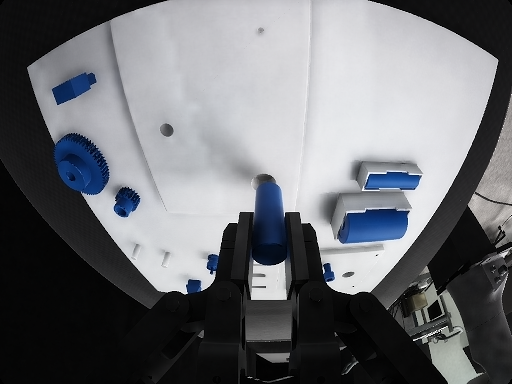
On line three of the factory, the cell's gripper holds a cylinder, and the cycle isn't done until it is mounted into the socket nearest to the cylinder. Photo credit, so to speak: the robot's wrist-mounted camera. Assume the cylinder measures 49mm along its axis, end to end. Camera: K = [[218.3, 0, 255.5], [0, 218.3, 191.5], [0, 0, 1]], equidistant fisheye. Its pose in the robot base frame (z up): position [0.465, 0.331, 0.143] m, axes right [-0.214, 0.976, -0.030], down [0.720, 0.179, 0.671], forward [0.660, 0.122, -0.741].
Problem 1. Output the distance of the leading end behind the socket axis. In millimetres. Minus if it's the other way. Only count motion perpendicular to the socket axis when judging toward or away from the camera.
-4.8

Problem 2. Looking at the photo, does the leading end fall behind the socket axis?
No

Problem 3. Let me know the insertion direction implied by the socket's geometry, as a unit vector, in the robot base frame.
[0.00, 0.00, -1.00]

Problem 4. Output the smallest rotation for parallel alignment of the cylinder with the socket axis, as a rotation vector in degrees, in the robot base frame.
[-2, 8, 0]

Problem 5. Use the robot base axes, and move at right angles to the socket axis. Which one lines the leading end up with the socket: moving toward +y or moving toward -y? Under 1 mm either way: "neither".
-y

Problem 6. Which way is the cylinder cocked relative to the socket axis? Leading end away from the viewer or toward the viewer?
Away

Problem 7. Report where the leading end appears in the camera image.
(268, 192)

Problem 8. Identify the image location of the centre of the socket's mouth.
(263, 183)

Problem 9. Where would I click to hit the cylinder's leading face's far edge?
(268, 203)

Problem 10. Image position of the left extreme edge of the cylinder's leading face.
(255, 192)

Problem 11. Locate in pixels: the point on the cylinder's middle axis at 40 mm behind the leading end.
(269, 240)

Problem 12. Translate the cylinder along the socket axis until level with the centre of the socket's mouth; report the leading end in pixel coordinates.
(268, 178)
